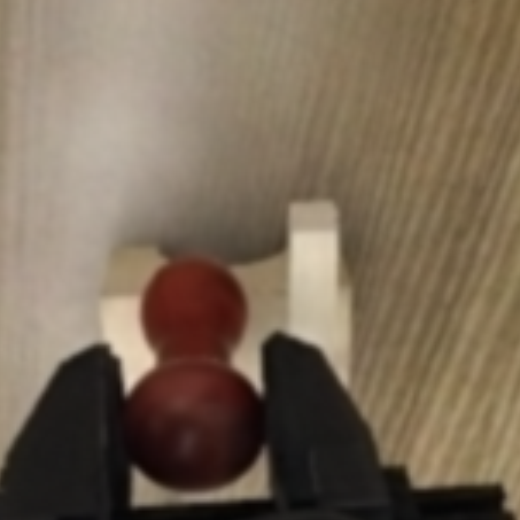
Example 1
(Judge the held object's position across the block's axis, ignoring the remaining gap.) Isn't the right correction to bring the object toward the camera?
No

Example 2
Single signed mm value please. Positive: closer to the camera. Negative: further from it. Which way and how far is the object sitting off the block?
16.0

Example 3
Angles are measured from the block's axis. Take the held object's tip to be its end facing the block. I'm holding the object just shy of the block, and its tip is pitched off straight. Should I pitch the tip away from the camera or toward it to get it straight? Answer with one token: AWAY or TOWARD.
AWAY

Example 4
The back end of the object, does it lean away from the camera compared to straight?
Yes

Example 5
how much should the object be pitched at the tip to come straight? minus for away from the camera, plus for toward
-4°
